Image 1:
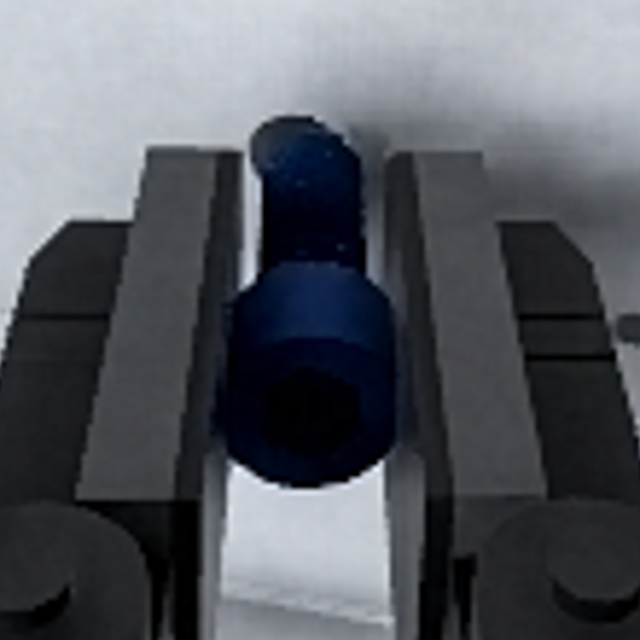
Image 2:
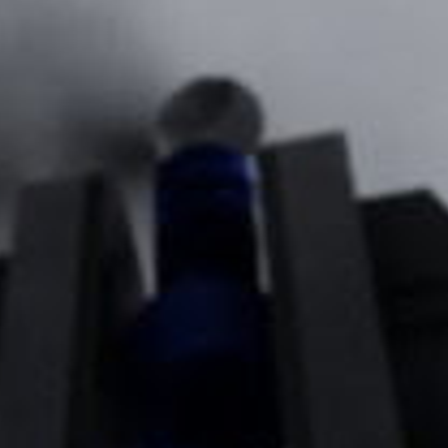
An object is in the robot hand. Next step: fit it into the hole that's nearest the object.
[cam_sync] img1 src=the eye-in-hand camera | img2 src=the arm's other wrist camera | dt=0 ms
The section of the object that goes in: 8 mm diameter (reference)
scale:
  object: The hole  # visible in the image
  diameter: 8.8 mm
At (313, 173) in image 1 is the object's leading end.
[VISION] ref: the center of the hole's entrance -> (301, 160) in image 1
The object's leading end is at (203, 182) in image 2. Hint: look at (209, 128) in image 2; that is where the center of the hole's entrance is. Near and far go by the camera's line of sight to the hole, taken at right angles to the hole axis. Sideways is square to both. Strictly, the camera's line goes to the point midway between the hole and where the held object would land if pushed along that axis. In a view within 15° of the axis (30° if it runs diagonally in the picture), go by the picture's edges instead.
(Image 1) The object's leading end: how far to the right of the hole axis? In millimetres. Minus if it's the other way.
1.3
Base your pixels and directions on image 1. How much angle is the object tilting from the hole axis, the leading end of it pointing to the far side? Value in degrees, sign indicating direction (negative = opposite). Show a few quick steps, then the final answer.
Leading end at (313, 173)
20 mm back along its center line: (311, 333)
If it were straight, that would be at (246, 361)
The difference has a component of 39.7 px to the near side
At about 10.15 px/mm, that's 39.7 / 10.15 = 3.9 mm
Its back end leans asin(3.9 / 20) = 11° that way, so its leading end points to the far side
Answer: 11
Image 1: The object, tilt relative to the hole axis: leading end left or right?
left
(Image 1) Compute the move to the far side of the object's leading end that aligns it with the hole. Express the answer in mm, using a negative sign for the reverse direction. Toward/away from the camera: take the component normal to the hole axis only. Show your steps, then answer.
Image 1: leading end at (313, 173), hole at (301, 160)
Image 2: leading end at (203, 182), hole at (209, 128)
Let g be the gap along the axis, d the offset away from image 1's camera, and s the offset to the right in image 1
s ≈ 1.3 mm
In image 1 it looks 0.6 mm out along the axis: 0.68 g + 0.74 d = 0.6
In image 2 it looks 3.5 mm out along the axis: 0.44 g - 0.77 d - 0.46 s = 3.5
Solving: g = 4.1 mm, d = -3.0 mm
Answer: 3.0
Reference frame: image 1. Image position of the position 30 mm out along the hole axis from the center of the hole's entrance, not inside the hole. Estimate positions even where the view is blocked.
(195, 447)
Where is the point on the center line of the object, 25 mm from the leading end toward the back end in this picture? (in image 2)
(212, 387)
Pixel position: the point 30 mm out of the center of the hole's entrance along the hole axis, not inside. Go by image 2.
(307, 296)
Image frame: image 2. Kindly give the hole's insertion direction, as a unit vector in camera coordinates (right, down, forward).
[-0.17, -0.43, 0.89]
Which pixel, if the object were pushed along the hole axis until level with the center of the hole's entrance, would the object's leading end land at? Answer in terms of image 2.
(192, 162)
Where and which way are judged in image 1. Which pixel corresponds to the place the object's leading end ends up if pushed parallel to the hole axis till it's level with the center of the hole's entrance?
(325, 139)
